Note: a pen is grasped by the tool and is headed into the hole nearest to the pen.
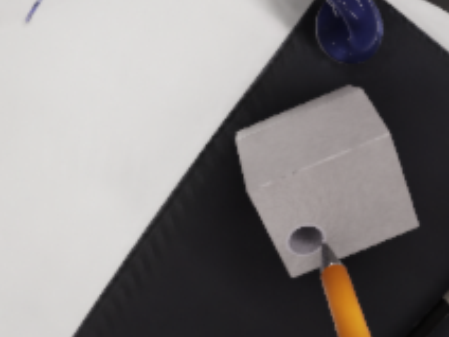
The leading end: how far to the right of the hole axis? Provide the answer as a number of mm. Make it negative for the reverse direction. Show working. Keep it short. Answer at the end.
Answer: Leading end at (324, 244), hole at (305, 240)
Gap along the axis ≈ 0.9 mm
Pushed straight in, it lands at (323, 243)
Its miss has a component of 15.8 px right
Scale that way ≈ 2.61 px/mm
Offset = 15.8 / 2.61 = 6.1 mm
Final answer: +6.1
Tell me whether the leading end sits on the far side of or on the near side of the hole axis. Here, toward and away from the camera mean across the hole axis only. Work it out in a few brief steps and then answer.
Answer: Leading end at (324, 244), hole at (305, 240)
Gap along the axis ≈ 0.9 mm
Pushed straight in, it lands at (323, 243)
Its miss has a component of 8.3 px to the far side
Scale that way ≈ 1.99 px/mm
Offset = 8.3 / 1.99 = 4.2 mm
Final answer: Far side
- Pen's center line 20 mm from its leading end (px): (335, 278)
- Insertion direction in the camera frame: [-0.18, -0.58, 0.80]
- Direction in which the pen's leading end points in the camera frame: [-0.16, -0.57, 0.81]
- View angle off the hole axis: 40 degrees
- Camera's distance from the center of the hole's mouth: 25.1 cm
